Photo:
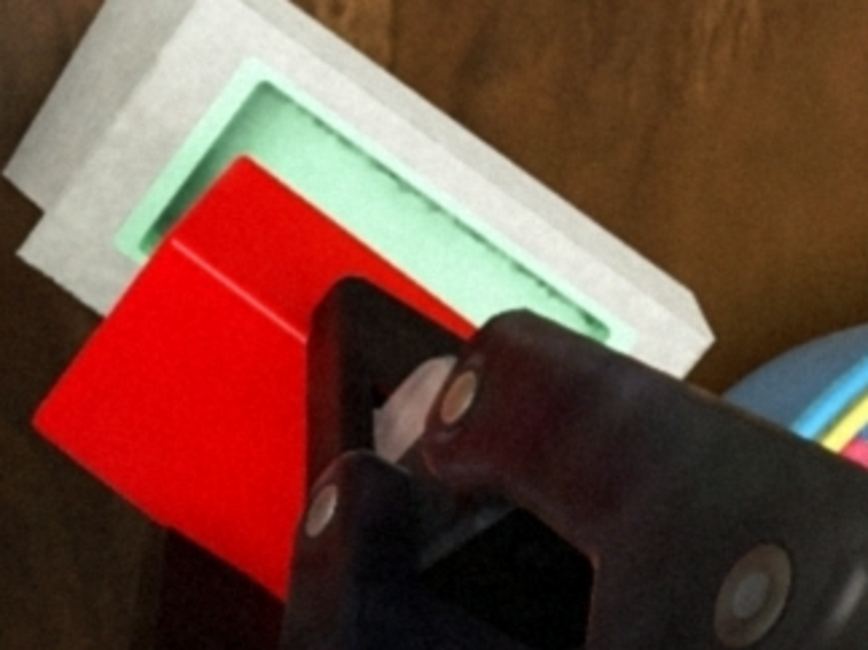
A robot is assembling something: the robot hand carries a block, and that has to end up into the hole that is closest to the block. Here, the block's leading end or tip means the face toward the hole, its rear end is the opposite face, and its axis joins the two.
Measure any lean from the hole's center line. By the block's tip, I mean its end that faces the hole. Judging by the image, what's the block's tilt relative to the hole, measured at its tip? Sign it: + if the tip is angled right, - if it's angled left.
9°
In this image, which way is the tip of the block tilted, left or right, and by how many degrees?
Right, 9 degrees
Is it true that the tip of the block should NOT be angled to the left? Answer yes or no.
no
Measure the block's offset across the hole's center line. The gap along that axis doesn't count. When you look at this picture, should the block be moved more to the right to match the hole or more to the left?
left
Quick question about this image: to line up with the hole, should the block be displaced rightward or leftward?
It should be displaced leftward.
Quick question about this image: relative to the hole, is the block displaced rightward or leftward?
It's displaced rightward.
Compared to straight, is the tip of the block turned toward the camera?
Yes
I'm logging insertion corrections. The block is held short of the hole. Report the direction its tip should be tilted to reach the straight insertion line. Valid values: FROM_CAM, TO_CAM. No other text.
FROM_CAM
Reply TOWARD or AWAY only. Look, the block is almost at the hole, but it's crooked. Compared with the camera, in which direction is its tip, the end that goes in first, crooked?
TOWARD
